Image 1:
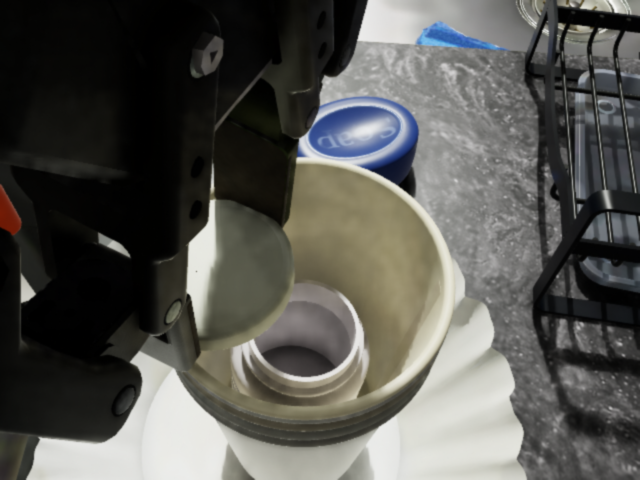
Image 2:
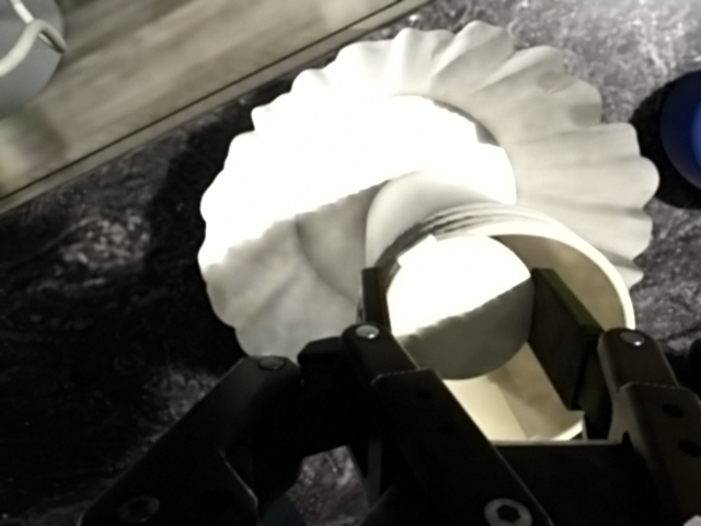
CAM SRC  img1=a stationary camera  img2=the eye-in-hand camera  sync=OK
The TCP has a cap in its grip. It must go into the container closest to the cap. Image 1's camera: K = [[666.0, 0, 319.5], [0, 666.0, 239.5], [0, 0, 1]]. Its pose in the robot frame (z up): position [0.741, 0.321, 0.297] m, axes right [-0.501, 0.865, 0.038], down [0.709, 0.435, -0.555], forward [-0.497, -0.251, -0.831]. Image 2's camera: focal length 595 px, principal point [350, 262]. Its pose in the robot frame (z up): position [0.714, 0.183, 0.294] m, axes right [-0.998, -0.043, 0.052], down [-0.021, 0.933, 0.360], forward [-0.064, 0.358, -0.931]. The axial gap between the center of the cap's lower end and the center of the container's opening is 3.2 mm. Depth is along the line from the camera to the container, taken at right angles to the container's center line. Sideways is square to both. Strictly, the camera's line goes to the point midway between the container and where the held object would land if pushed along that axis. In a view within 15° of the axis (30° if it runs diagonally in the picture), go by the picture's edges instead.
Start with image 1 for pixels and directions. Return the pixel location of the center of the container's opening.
[306, 270]
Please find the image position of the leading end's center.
[215, 278]
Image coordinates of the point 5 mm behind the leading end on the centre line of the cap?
[212, 268]
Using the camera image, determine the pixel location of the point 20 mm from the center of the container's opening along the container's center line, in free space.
[308, 230]
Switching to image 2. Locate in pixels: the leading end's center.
[454, 302]
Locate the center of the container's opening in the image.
[499, 355]
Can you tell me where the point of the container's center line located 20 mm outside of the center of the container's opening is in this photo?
[520, 391]
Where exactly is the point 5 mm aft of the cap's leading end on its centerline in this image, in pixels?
[458, 309]
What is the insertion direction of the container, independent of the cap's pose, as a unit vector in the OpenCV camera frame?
[-0.05, -0.36, 0.93]
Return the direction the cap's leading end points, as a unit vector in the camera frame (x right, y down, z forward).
[-0.02, -0.32, 0.95]
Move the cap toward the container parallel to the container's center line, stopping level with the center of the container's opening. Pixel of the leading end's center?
[452, 298]
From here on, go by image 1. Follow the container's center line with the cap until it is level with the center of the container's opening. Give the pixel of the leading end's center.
[216, 284]
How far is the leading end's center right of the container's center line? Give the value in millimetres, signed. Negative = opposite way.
-25.2
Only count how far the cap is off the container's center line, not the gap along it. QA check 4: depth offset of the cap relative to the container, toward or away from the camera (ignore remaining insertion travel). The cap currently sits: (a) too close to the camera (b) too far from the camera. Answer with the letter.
a
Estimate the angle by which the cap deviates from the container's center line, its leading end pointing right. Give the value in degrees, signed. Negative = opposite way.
3
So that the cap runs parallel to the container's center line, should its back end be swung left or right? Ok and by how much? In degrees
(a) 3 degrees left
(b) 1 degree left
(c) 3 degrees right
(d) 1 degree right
c
